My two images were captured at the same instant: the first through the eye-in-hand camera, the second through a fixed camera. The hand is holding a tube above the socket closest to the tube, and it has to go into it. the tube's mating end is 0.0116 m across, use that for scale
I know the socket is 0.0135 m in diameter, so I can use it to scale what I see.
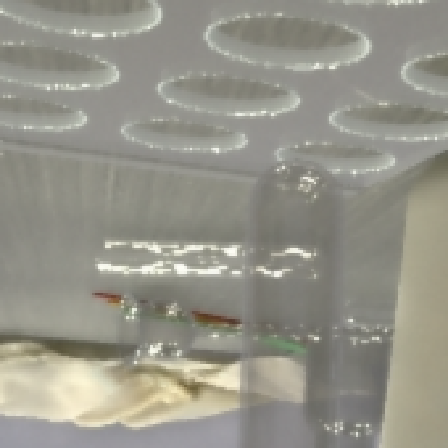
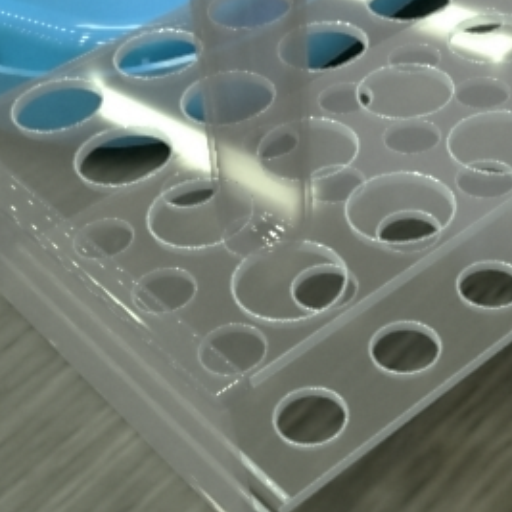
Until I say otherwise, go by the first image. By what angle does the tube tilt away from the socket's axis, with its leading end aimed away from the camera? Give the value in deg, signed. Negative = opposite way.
4.8

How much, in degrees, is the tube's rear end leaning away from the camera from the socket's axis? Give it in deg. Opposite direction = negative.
-4.8

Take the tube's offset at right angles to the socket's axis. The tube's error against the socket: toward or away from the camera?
Toward

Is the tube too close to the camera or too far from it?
Too close

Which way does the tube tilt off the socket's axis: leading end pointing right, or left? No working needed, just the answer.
Left

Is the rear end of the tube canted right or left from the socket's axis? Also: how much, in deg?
1.8° right
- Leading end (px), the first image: (298, 161)
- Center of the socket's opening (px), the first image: (335, 159)
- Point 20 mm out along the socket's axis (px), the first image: (324, 325)
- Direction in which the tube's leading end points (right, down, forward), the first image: [0.04, -1.00, 0.09]
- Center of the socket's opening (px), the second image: (289, 278)
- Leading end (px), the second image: (267, 251)
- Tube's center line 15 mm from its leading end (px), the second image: (259, 148)
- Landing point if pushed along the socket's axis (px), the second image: (268, 257)
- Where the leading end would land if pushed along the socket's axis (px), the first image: (299, 152)

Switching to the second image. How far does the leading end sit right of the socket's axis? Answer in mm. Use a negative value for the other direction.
-2.2

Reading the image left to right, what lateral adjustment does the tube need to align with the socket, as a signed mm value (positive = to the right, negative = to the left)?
+2.2 mm
